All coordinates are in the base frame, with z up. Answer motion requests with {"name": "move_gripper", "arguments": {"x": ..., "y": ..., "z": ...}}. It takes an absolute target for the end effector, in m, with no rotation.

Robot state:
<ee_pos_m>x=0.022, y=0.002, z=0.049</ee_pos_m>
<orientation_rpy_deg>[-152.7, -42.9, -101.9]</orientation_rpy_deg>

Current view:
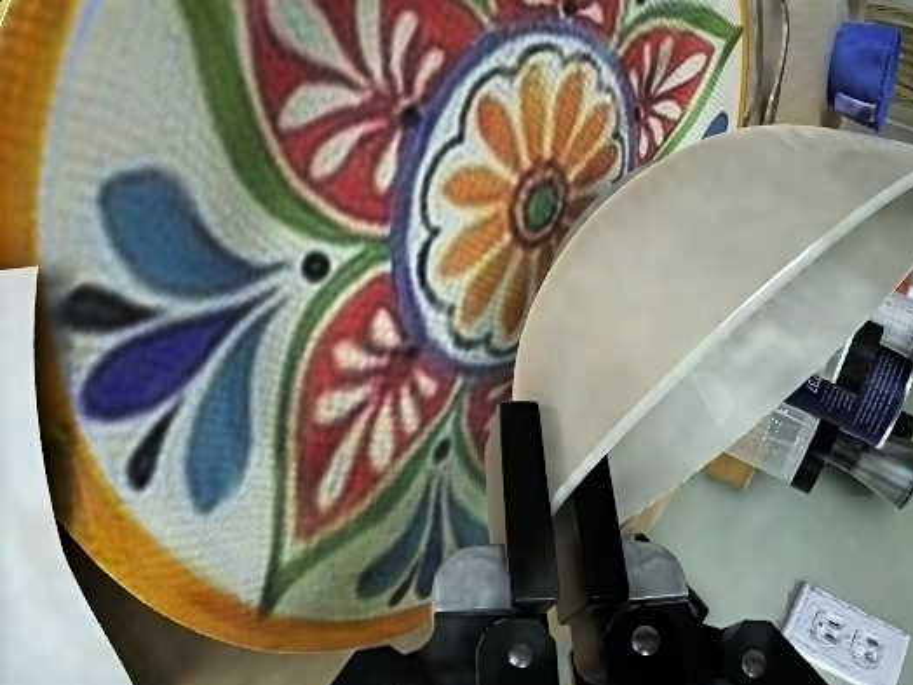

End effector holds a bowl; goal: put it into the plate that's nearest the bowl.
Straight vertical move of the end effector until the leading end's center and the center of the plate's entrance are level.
{"name": "move_gripper", "arguments": {"x": 0.022, "y": 0.002, "z": 0.035}}

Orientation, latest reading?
[-152.7, -42.9, -101.9]
